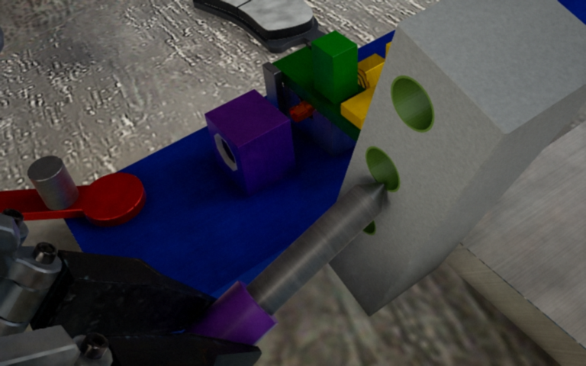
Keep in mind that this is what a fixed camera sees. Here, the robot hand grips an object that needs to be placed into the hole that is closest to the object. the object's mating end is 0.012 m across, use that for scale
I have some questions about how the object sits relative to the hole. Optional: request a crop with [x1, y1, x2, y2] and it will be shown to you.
[250, 100, 460, 310]
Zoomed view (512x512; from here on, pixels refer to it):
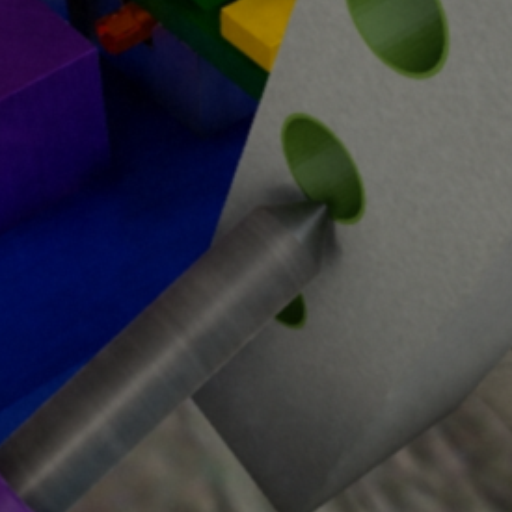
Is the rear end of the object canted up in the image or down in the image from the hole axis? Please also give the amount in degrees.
Down, 11°
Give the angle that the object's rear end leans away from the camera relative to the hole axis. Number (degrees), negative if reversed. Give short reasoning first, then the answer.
If it were straight, the object would be seen about 63° from end-on
It's seen about 80° from end-on
Its rear end leans 80 - 63 = 17° away from the camera, so its leading end points toward the camera
So: 17
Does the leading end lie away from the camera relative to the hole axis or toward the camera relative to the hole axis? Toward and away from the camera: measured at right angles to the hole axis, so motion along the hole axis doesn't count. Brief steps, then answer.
Leading end at (323, 205), hole at (322, 169)
Gap along the axis ≈ 0.4 mm
Pushed straight in, it lands at (326, 203)
Its miss has a component of 15.3 px away from the camera
Scale that way ≈ 3.7 px/mm
Offset = 15.3 / 3.7 = 4.1 mm
So: Away
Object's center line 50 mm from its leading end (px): (38, 473)
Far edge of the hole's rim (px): (300, 183)
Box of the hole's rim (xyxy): [284, 117, 361, 219]
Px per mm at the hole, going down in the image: 7.9
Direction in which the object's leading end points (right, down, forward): [0.73, -0.68, 0.06]
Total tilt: 21°
